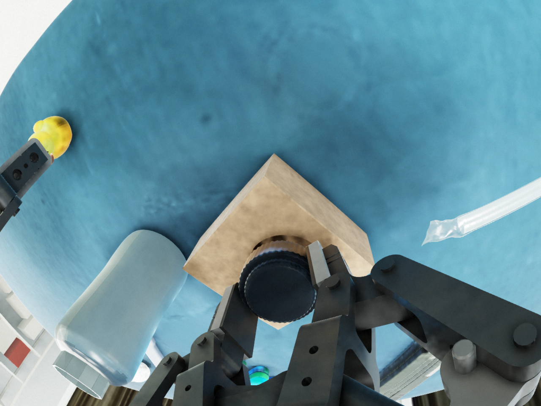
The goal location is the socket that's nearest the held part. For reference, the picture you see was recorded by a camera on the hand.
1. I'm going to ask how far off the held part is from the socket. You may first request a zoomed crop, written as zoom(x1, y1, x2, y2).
zoom(230, 200, 360, 330)
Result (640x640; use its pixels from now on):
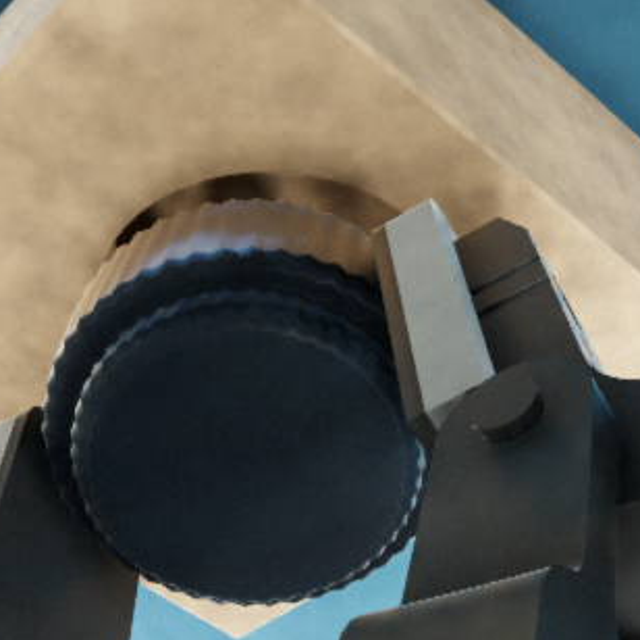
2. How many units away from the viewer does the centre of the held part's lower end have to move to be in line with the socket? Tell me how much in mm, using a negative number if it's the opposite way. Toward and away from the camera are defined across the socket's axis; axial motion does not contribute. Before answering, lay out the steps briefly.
Leading end at (255, 374), socket at (279, 324)
Gap along the axis ≈ 8.7 mm
Pushed straight in, it lands at (263, 321)
Its miss has a component of 0.3 px toward the viewer
Scale that way ≈ 6.45 px/mm
Offset = 0.3 / 6.45 = 0.0 mm
Answer: 0.0
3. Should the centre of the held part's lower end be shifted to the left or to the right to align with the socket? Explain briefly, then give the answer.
Leading end at (255, 374), socket at (279, 324)
Gap along the axis ≈ 8.7 mm
Pushed straight in, it lands at (263, 321)
Its miss has a component of 15.8 px to the left
Scale that way ≈ 8.76 px/mm
Offset = 15.8 / 8.76 = 1.8 mm
Answer: Right
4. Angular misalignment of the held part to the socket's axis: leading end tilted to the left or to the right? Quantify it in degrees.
Left, 1°
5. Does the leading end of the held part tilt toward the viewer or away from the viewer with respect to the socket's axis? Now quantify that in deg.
Away, 17°
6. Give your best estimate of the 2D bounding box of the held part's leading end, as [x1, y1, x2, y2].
[66, 196, 446, 530]
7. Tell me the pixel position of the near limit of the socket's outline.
(301, 173)
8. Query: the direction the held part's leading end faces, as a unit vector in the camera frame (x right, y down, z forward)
[0.09, -0.21, 0.97]
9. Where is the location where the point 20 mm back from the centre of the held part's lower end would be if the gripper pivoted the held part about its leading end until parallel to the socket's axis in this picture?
(233, 514)
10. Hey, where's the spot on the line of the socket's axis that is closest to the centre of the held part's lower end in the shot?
(271, 377)
